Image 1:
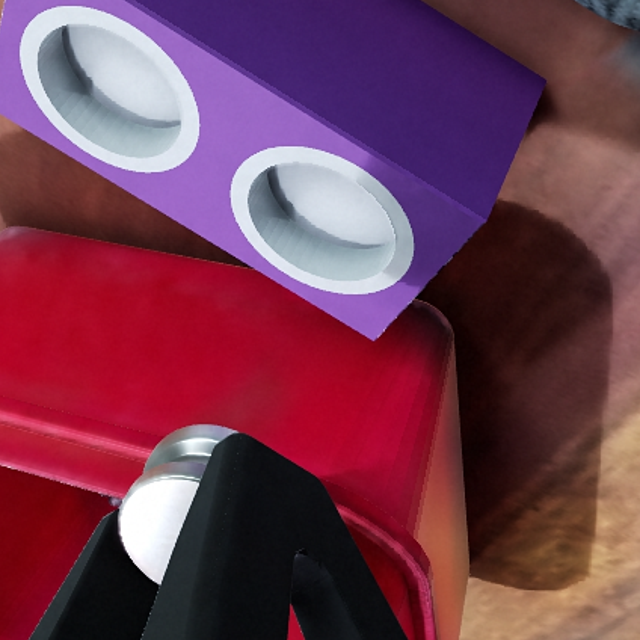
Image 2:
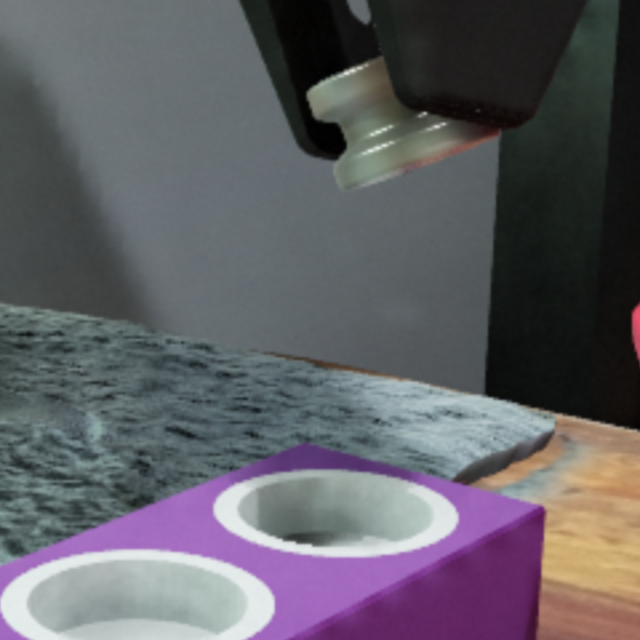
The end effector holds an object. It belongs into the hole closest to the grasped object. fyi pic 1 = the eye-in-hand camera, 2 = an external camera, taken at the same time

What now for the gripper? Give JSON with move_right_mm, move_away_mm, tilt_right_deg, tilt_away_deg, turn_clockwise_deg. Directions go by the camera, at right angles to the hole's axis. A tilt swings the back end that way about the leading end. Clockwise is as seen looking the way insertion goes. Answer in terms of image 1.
{"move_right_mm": -4.0, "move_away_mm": -6.0, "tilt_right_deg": -1, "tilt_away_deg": 25, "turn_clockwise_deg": 0}

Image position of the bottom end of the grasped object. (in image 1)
(217, 484)

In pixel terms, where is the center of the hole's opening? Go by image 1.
(320, 224)

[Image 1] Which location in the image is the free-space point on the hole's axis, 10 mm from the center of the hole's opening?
(290, 277)

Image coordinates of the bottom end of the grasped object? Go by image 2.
(420, 164)

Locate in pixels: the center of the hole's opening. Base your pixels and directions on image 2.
(335, 510)

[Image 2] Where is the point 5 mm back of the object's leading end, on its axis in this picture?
(404, 117)

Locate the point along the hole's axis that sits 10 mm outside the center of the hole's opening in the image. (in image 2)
(338, 421)

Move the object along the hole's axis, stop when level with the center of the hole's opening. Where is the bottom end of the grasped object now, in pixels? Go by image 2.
(403, 511)

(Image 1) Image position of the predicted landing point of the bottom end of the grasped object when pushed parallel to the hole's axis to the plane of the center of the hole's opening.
(332, 264)
